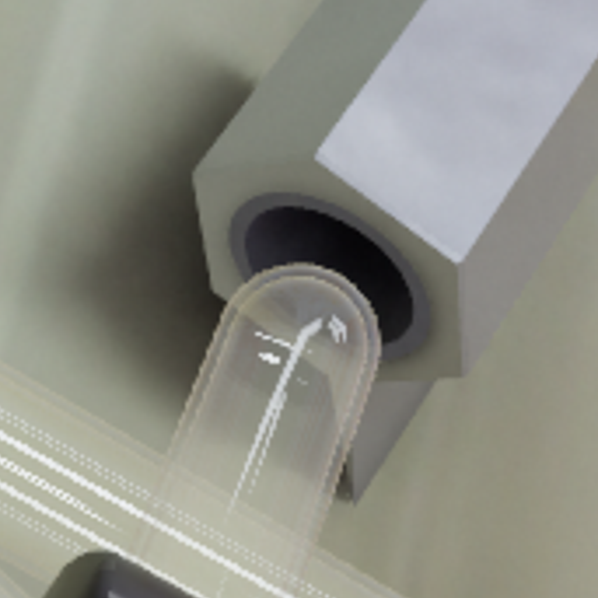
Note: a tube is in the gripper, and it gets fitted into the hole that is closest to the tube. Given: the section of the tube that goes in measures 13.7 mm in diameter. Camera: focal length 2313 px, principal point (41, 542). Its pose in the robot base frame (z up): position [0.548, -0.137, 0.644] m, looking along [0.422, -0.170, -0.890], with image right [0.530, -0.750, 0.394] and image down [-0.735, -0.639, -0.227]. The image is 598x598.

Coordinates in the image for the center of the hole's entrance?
(327, 278)

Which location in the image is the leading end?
(322, 279)

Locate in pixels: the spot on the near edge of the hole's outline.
(360, 231)

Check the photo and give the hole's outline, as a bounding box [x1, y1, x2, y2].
[244, 206, 413, 346]

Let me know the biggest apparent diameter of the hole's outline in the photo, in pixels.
189 px

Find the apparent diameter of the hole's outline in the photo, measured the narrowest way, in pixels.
108 px

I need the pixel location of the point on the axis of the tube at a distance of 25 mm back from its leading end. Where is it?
(227, 533)

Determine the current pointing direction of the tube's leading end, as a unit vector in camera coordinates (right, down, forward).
[0.35, -0.86, 0.38]

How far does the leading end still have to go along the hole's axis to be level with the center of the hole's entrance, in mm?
1.1 mm

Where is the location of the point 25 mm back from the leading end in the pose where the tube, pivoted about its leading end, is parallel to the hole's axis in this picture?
(172, 495)

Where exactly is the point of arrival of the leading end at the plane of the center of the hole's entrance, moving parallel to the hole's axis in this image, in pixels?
(328, 270)

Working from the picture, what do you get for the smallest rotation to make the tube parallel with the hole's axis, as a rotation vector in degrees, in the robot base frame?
[0, 0, -13]

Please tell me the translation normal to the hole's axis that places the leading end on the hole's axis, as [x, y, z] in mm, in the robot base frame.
[0.0, -0.5, -0.9]

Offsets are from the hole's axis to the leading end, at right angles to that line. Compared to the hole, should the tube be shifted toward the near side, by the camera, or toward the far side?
Toward the far side, 1.0 mm.

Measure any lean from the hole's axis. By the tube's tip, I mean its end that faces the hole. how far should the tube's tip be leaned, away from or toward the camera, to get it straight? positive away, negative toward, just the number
+3°

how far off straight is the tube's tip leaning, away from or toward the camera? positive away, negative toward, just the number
-3°

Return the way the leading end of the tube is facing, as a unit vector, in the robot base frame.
[0.98, 0.22, 0.00]

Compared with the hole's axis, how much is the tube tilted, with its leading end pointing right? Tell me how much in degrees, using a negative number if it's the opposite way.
-13
